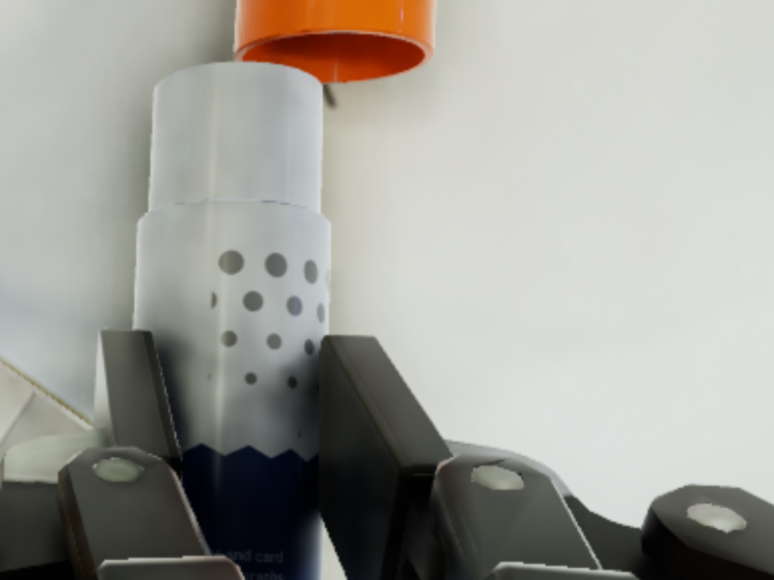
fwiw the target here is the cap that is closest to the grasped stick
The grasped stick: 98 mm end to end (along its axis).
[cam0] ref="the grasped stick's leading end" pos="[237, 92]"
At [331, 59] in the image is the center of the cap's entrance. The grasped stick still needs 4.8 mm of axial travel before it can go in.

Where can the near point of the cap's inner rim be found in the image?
[336, 32]

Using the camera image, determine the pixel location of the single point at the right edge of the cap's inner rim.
[425, 58]

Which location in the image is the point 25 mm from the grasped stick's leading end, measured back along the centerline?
[231, 265]

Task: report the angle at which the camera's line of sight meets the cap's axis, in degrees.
74

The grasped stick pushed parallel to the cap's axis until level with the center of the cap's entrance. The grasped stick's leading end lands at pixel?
[238, 59]

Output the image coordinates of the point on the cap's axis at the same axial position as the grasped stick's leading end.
[330, 92]

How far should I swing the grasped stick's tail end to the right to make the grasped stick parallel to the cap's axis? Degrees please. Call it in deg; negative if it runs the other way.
-1

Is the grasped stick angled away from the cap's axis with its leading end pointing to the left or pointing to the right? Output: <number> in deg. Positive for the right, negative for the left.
-1

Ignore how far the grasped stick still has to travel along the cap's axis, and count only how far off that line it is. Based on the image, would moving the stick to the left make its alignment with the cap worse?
Yes

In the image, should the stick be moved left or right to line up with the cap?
Right

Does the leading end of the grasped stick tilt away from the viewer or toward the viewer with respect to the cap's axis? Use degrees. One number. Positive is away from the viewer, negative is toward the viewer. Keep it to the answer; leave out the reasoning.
+6

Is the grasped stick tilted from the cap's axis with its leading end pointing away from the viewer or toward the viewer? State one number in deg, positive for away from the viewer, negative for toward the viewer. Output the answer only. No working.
+6
